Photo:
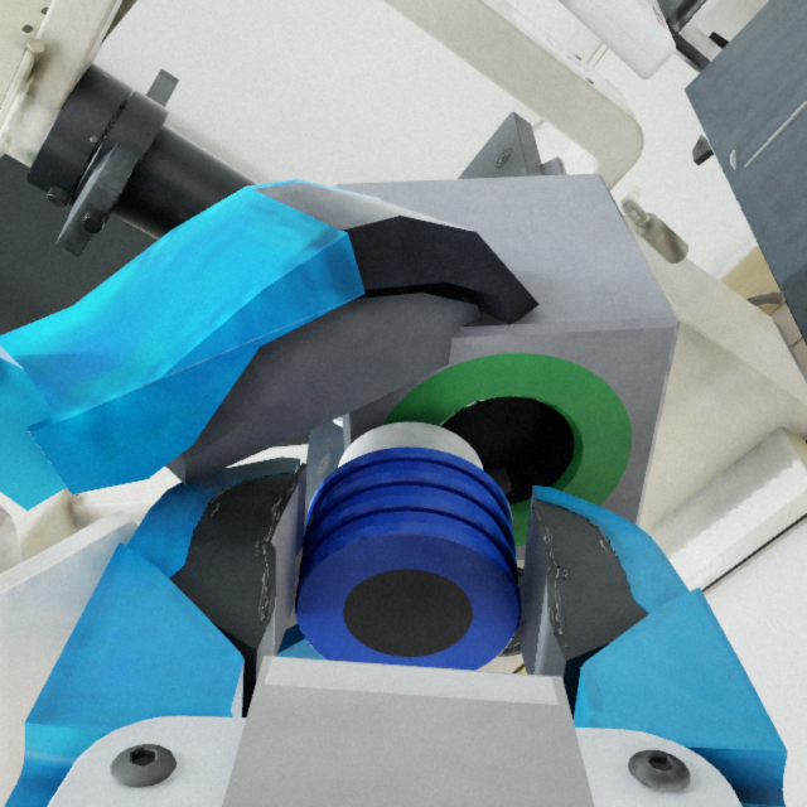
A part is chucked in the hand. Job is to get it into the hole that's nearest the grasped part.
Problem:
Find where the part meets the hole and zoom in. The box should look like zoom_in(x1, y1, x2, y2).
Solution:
zoom_in(180, 260, 680, 760)
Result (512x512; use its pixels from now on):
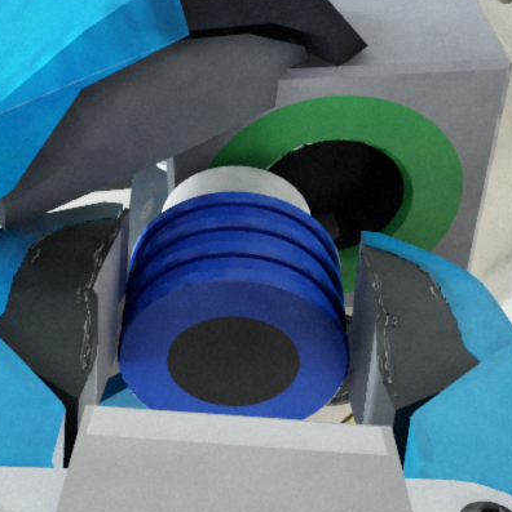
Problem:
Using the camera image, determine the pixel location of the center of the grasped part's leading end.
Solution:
[235, 222]
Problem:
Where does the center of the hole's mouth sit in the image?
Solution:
[329, 203]
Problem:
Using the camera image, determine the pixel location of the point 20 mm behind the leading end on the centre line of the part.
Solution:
[234, 289]
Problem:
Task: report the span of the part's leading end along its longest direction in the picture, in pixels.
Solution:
150
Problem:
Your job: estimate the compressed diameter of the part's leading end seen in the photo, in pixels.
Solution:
114
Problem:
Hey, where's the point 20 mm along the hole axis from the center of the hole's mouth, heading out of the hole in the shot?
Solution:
[345, 269]
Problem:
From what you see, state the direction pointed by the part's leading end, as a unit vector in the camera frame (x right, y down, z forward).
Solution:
[0.02, -0.59, 0.81]
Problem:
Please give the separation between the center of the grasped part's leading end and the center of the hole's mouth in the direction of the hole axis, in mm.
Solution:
4.6
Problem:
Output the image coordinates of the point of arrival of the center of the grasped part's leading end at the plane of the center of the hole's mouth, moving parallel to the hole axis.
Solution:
[234, 208]
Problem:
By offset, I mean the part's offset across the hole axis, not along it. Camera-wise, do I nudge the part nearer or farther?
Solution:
farther
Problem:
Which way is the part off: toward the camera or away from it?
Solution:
Toward the camera, 3.7 mm.
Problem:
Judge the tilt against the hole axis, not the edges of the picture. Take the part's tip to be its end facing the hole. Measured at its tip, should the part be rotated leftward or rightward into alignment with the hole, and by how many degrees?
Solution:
Leftward, 5°
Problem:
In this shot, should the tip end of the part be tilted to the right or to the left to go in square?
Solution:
It should be tilted to the left.
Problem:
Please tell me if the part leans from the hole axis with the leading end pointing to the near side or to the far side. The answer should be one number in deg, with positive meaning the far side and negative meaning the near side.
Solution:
3
